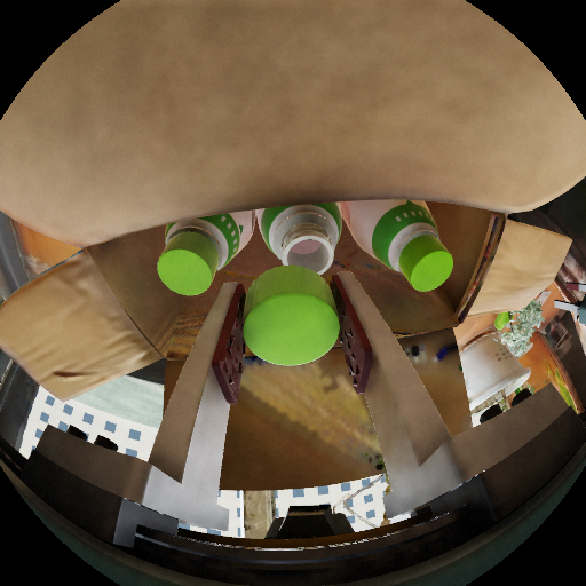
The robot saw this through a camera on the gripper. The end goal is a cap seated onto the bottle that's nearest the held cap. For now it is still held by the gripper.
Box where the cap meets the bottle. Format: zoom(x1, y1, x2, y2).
zoom(210, 200, 400, 390)
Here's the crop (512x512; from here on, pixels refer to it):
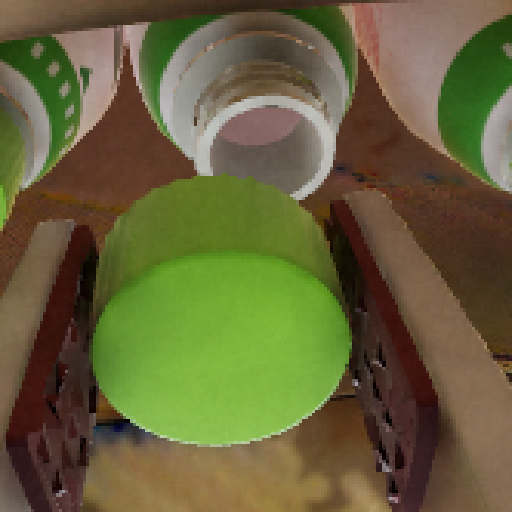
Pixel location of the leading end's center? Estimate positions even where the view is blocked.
[215, 280]
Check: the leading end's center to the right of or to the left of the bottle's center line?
left
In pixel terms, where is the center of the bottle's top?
[266, 155]
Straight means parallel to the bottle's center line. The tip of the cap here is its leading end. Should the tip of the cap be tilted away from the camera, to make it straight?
No
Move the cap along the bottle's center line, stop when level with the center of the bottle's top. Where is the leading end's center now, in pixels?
[205, 143]
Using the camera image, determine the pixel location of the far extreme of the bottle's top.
[272, 209]
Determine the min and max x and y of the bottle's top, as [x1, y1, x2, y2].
[197, 95, 333, 210]
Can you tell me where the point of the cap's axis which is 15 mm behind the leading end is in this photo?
[221, 355]
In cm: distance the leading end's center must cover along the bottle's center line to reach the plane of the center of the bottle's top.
3.36 cm
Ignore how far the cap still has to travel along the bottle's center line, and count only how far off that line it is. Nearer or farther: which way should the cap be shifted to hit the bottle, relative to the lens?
Farther
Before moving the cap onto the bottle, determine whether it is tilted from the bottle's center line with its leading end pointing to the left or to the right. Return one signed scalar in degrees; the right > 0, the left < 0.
-1.4
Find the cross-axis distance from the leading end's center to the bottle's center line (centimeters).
1.12 cm
